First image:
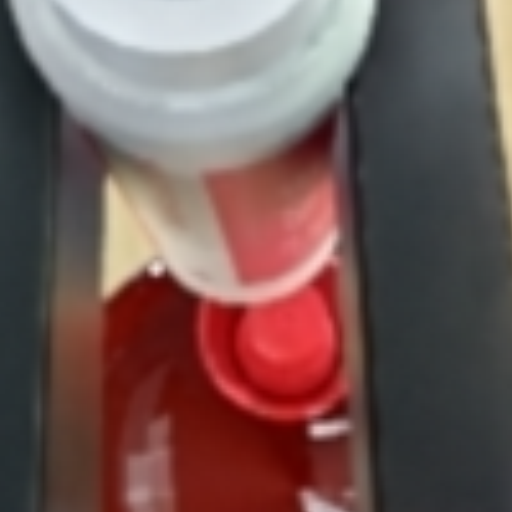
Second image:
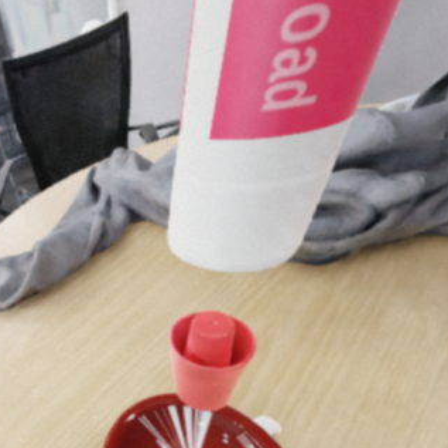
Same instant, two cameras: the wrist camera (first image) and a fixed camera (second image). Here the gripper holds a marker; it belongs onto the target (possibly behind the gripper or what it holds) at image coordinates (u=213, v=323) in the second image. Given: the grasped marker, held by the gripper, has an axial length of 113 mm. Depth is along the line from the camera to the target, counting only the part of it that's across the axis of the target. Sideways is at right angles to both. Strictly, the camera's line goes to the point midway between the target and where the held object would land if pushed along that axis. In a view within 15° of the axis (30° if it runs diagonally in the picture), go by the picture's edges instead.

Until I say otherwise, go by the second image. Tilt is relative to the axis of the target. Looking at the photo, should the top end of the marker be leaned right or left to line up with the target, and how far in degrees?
Left, 3°
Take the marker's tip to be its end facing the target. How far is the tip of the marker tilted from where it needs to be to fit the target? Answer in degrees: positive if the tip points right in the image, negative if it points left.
-3°
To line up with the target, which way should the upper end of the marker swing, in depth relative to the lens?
Toward the lens
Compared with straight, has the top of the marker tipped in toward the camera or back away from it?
It has tipped 5 degrees back away from the camera.
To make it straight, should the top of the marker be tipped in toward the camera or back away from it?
It should be tipped 5 degrees in toward the camera.
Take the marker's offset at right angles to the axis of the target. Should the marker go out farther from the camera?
Yes
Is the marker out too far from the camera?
No
